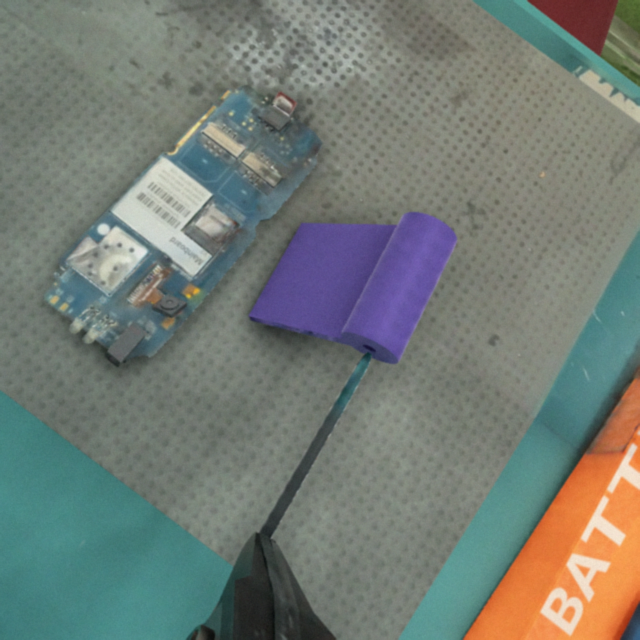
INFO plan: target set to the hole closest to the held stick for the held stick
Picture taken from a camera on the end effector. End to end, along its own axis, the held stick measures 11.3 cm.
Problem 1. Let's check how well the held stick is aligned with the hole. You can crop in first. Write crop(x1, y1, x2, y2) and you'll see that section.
crop(300, 330, 420, 450)
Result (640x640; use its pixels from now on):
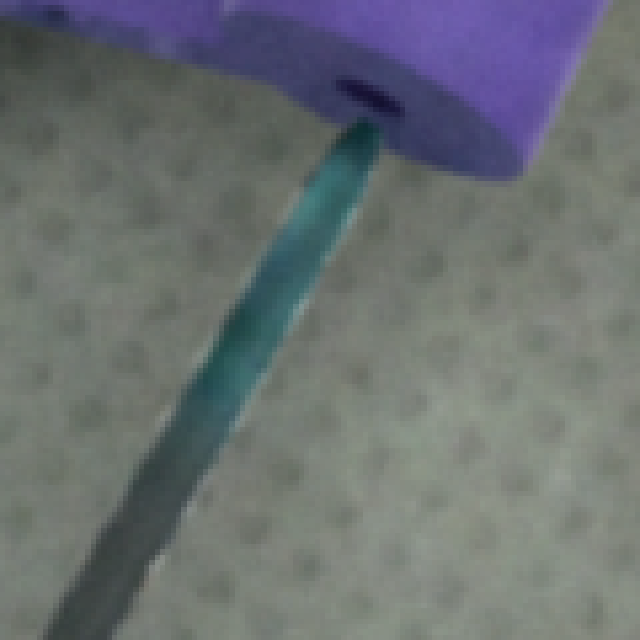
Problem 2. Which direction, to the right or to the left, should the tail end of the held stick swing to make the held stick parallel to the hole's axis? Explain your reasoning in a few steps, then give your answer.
Leading end at (369, 126)
30 mm back along its center line: (110, 577)
If it were straight, that would be at (134, 596)
The difference has a component of 29.4 px to the left
At about 18.25 px/mm, that's 29.4 / 18.25 = 1.6 mm
Its tail end leans asin(1.6 / 30) = 3° that way, so its leading end points to the right
Answer: right
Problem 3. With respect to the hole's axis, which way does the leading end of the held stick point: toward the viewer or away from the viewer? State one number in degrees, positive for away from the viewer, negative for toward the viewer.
+5
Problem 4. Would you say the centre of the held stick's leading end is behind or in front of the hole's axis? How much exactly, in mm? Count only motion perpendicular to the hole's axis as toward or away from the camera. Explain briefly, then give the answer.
Leading end at (369, 126), hole at (370, 97)
Gap along the axis ≈ 0.6 mm
Pushed straight in, it lands at (374, 118)
Its miss has a component of 16.6 px away from the viewer
Scale that way ≈ 4.37 px/mm
Offset = 16.6 / 4.37 = 3.8 mm
Answer: behind, 3.8 mm
